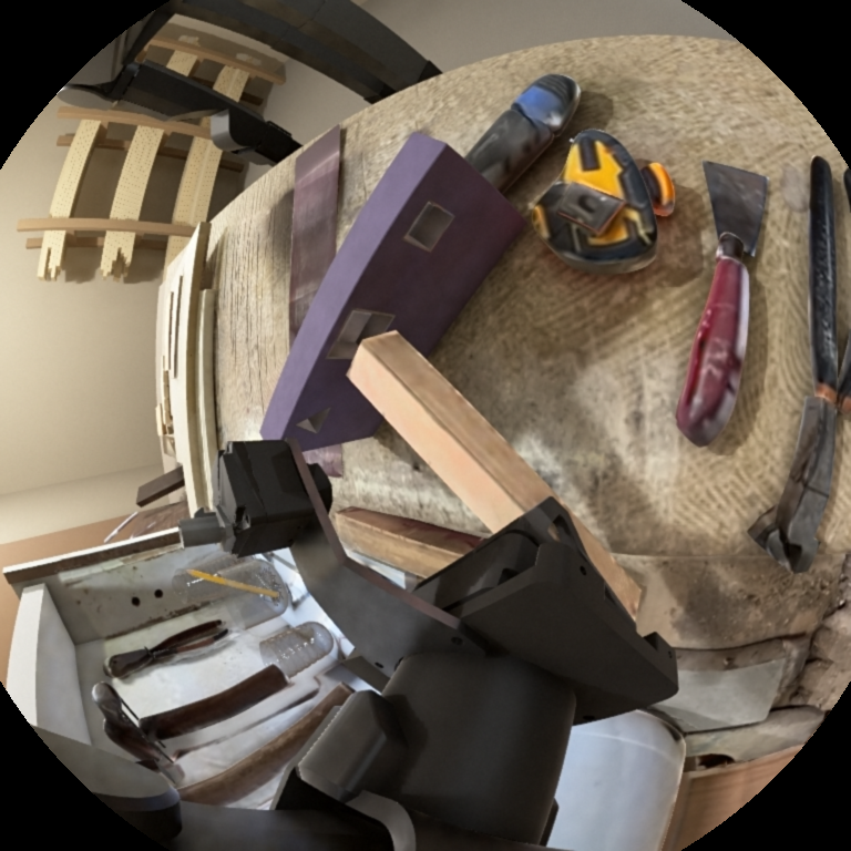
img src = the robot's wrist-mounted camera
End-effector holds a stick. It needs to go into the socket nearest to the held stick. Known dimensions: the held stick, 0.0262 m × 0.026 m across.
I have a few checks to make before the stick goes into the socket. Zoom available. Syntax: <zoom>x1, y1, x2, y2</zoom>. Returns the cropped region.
<zoom>270, 270, 510, 510</zoom>
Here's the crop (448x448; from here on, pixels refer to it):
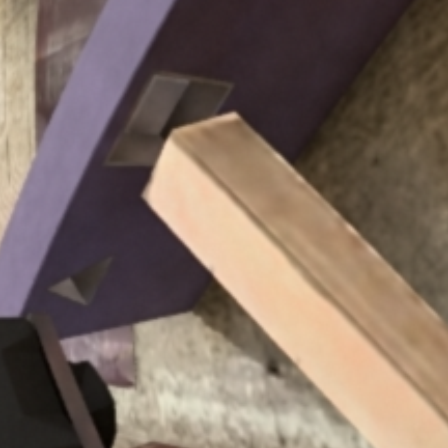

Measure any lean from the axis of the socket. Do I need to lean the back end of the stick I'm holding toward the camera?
Yes.

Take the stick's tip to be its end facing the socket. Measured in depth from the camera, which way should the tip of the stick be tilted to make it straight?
Away from the camera

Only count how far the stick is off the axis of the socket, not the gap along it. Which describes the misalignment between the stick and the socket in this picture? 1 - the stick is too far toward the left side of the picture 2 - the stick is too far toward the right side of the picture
1

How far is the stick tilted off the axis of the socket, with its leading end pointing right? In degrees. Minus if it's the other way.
-3.4

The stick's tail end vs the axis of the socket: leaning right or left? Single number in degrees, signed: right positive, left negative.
3.4

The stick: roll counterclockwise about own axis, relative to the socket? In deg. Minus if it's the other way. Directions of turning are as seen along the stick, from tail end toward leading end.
11.2

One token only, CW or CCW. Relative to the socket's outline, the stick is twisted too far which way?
CCW
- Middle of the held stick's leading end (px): [188, 153]
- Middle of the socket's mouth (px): [169, 122]
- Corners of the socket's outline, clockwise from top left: [154, 75], [229, 86], [182, 163], [108, 161]
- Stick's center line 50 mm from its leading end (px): [305, 274]
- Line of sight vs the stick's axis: 65.7°
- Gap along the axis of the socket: 13.2 mm
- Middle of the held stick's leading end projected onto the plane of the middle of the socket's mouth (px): [165, 126]
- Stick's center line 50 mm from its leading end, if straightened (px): [291, 275]
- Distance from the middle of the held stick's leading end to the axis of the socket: 1.8 mm
